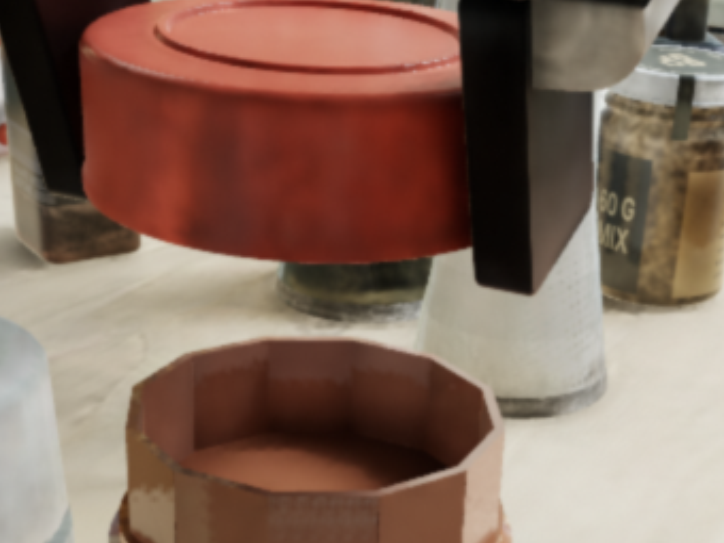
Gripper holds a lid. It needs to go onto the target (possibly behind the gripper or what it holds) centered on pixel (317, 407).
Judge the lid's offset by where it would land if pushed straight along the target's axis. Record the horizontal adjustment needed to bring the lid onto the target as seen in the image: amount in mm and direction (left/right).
1 mm right
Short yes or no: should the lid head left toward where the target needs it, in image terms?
No
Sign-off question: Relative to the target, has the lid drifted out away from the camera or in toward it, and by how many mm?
Out away from the camera, 5 mm
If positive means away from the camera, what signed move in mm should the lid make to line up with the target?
-5 mm
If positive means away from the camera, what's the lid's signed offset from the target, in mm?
+5 mm
